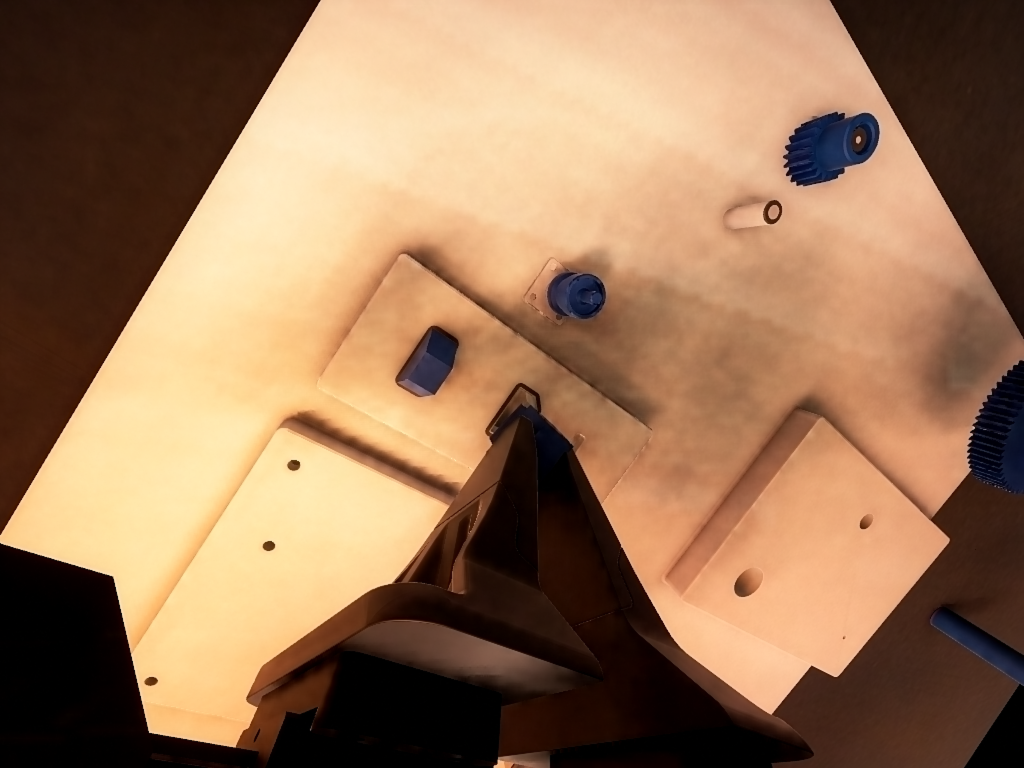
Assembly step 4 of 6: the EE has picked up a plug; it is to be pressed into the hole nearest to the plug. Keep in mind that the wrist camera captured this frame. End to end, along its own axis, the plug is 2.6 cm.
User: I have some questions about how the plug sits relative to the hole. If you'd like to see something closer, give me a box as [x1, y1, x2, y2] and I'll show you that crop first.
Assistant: [420, 350, 560, 490]
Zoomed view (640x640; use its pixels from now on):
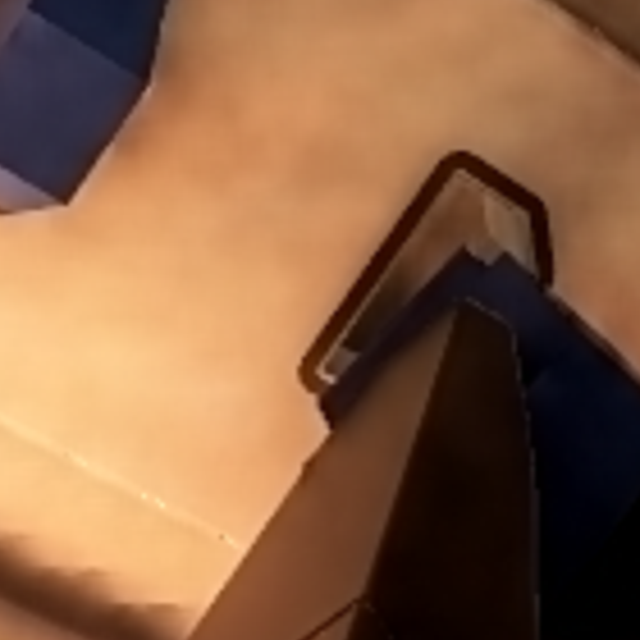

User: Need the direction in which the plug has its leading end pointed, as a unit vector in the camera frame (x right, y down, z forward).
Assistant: [-0.25, -0.27, 0.93]

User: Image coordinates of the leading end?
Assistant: (425, 354)

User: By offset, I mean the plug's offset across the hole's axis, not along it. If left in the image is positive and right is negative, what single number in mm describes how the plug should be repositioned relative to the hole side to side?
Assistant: -2.3 mm

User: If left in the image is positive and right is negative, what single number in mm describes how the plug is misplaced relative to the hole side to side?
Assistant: +2.3 mm

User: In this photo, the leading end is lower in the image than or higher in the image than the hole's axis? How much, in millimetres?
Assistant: 2.5 mm lower

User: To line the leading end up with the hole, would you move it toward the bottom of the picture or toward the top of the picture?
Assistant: up

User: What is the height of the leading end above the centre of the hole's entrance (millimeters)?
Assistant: 3.7

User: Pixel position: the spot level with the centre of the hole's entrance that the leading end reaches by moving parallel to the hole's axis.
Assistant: (413, 336)

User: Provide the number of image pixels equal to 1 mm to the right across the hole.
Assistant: 12.3

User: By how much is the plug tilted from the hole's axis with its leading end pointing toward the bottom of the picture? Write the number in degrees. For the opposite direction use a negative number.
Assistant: 0

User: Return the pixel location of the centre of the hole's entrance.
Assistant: (441, 305)
